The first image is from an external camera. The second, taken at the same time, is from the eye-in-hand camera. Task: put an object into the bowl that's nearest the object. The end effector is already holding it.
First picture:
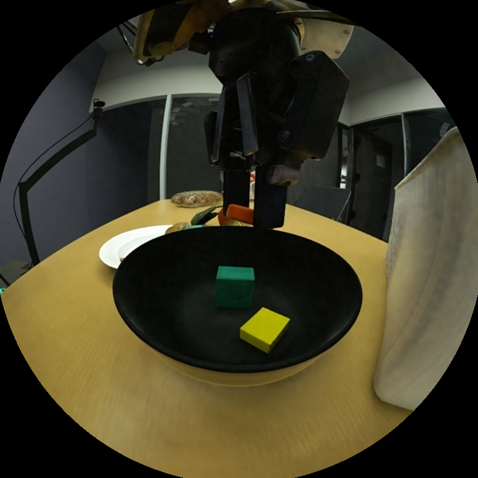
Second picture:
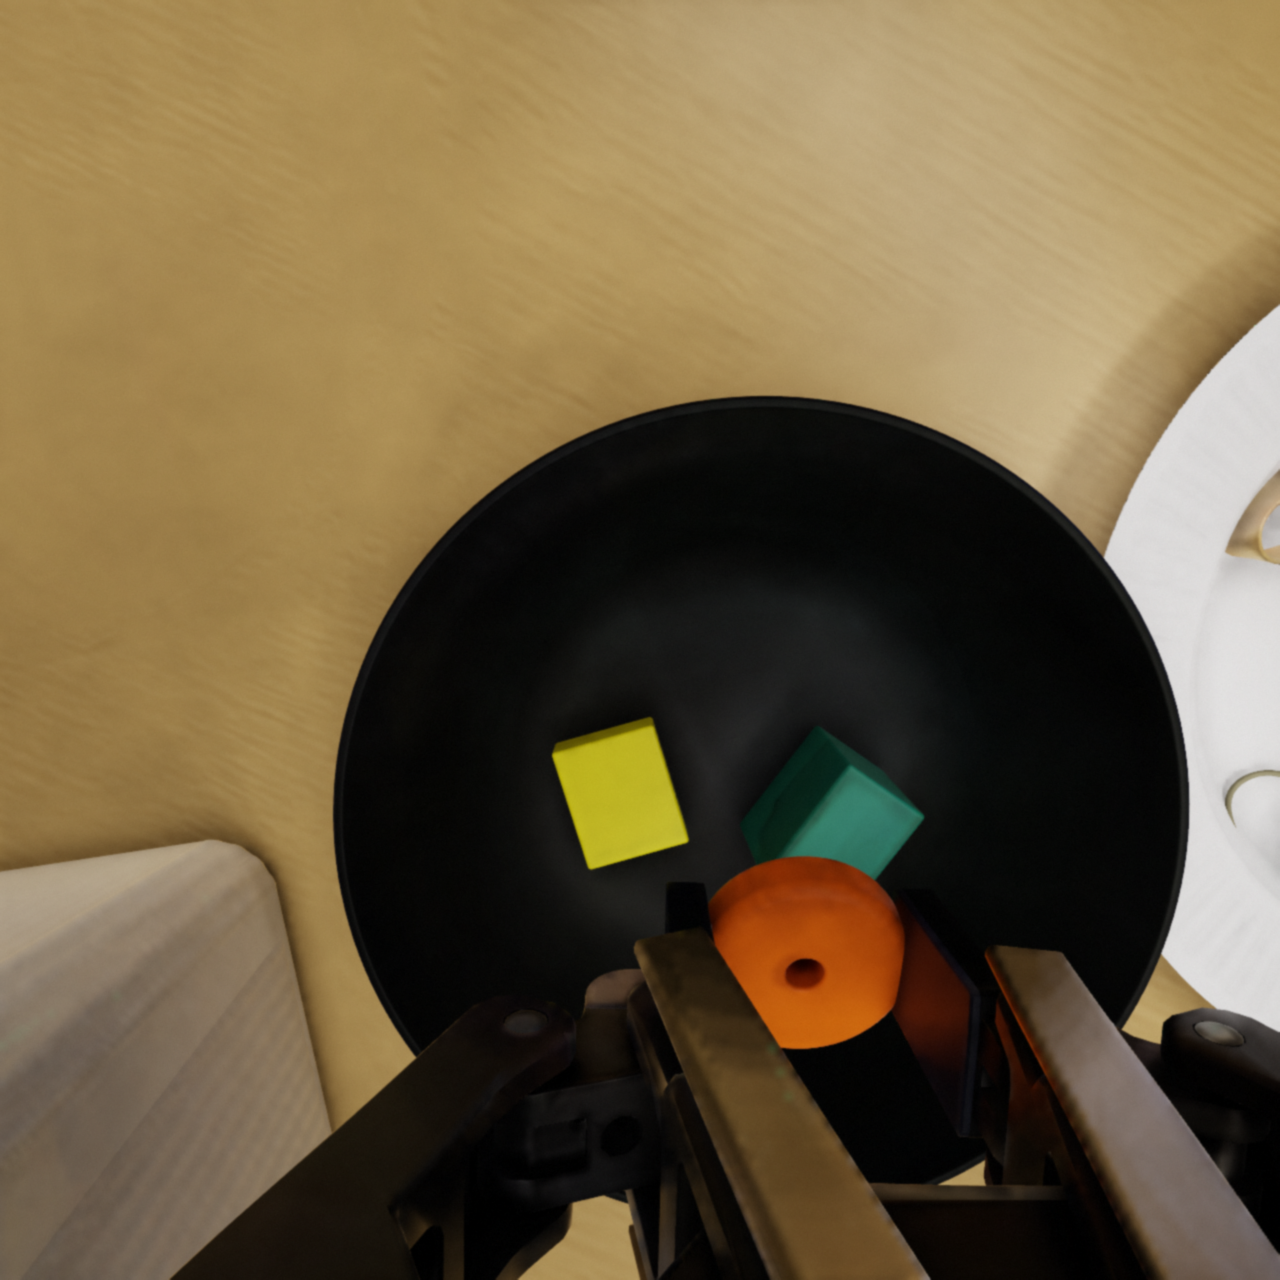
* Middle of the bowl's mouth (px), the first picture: (239, 254)
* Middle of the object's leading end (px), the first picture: (249, 223)
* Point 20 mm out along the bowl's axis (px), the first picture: (240, 227)
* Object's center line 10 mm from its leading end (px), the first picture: (253, 210)
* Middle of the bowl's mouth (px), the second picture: (757, 834)
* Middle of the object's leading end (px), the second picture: (796, 934)
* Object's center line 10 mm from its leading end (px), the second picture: (805, 975)
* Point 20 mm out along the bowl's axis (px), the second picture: (769, 871)
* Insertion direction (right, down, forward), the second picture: [0.02, -0.12, 0.99]
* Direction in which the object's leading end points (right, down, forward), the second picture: [0.01, -0.40, 0.92]
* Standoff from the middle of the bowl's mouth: 20.7 mm
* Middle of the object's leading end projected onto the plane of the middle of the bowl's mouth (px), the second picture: (781, 889)
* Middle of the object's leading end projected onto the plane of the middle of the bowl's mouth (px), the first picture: (247, 249)
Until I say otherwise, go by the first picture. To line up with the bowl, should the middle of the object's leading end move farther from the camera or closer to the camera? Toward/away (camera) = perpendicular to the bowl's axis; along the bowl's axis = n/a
Closer
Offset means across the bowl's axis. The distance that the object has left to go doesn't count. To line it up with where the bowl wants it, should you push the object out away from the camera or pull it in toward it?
Pull in
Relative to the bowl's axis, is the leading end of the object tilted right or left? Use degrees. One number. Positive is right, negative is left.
-13
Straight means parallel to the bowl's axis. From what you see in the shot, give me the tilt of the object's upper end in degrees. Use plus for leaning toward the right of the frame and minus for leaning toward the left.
13°
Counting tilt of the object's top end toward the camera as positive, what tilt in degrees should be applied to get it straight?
10°
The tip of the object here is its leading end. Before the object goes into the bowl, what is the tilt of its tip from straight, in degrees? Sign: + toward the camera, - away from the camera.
+10°
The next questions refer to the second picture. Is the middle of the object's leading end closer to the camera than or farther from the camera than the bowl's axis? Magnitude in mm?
Farther, 12.3 mm
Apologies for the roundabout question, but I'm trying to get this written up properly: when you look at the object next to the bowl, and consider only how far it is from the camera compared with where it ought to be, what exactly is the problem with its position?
It's too far from the camera
